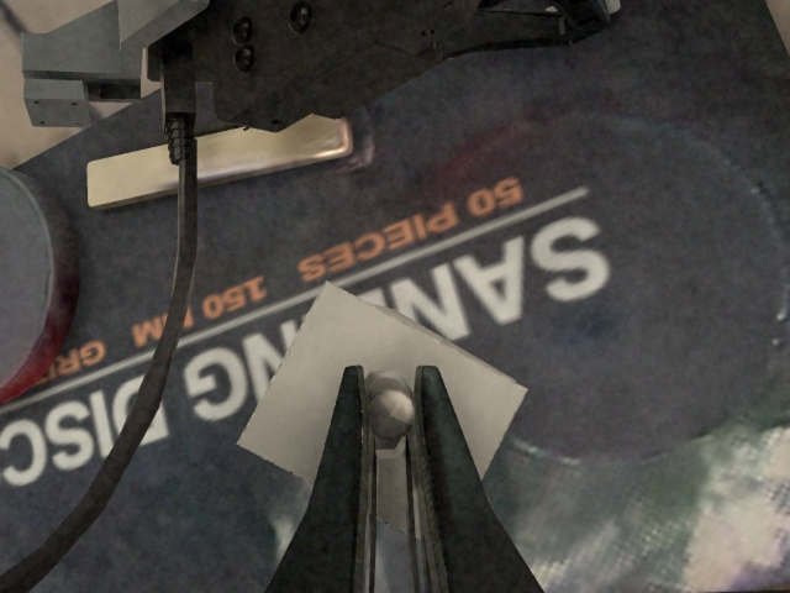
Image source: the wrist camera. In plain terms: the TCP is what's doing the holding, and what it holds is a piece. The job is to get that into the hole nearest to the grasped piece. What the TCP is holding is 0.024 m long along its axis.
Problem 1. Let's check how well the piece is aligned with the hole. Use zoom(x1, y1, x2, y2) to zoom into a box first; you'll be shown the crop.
zoom(280, 270, 480, 470)
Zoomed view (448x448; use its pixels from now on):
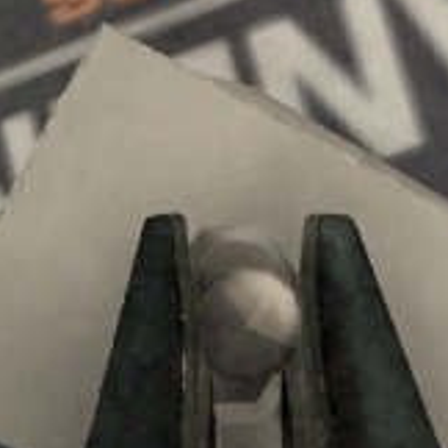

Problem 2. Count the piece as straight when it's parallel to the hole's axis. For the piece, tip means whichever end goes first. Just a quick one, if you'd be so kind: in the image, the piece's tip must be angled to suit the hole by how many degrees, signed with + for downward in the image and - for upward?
+5.5°

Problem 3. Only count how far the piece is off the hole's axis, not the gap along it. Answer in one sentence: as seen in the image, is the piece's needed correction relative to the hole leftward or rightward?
Its needed correction is leftward.

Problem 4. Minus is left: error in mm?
1.2 mm

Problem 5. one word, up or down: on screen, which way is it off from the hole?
up

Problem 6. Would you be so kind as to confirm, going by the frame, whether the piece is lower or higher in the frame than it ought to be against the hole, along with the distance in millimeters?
Higher, 6.4 mm
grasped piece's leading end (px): [233, 279]
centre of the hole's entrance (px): [216, 343]
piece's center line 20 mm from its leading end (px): [246, 319]
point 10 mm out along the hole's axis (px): [221, 354]
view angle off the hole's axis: 6.2°
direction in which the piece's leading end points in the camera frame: [-0.07, -0.03, 1.00]

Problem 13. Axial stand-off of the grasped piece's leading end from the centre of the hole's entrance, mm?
Can't tell exactly when looking along the axis: probably 4 to 21 mm. A look from the side would settle it.
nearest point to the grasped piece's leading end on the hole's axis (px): [220, 351]
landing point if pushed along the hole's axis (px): [230, 274]
